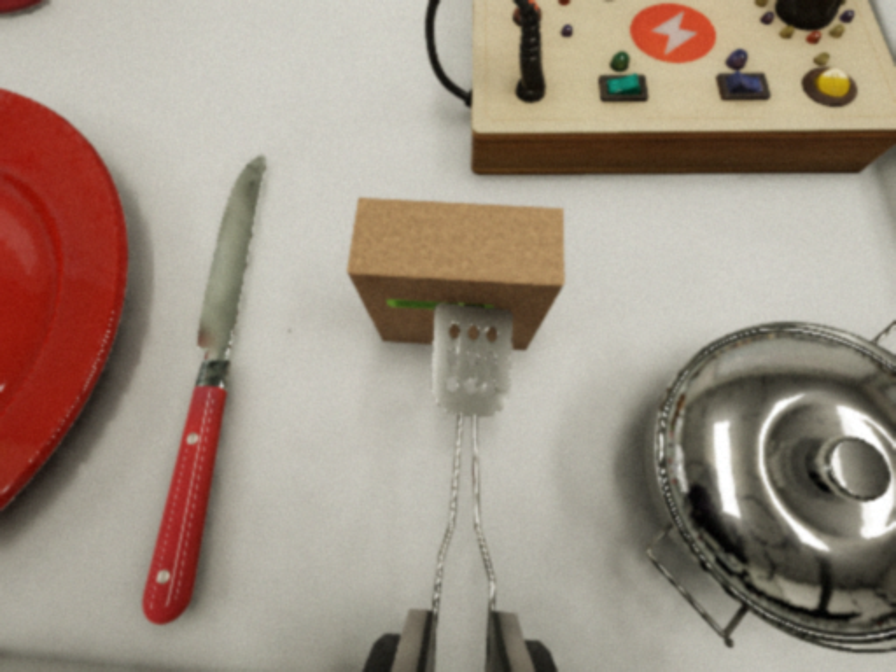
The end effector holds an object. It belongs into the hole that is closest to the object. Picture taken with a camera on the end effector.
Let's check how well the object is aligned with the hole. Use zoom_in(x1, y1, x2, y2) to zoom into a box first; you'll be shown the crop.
zoom_in(310, 120, 700, 510)
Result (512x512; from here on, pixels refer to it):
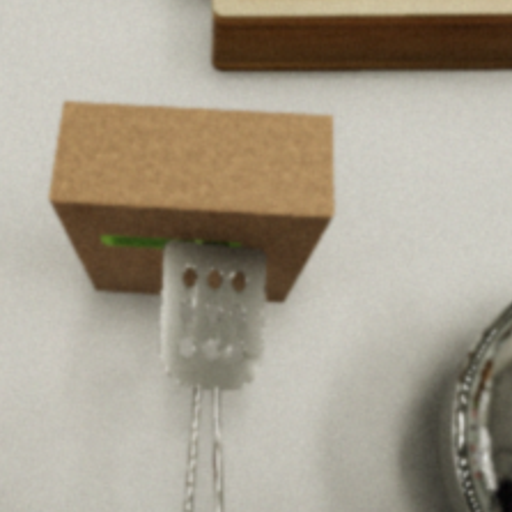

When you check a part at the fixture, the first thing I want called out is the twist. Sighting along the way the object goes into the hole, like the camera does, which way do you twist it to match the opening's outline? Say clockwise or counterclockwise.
counterclockwise

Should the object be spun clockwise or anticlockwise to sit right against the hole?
anticlockwise

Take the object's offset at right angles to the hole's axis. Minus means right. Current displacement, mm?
-11.8 mm

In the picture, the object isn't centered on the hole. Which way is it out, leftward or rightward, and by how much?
Rightward, 11.8 mm

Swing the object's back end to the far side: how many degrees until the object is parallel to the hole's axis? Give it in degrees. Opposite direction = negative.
1

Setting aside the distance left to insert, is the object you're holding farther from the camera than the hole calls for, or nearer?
Nearer

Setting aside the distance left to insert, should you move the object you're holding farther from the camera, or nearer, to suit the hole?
Farther
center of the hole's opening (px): [171, 244]
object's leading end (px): [216, 244]
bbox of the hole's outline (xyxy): [109, 236, 232, 251]
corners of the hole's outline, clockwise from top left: [109, 236], [232, 243], [230, 251], [112, 244]
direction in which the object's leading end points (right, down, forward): [0.06, -0.94, 0.32]
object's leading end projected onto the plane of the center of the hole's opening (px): [216, 242]
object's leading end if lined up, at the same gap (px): [170, 245]
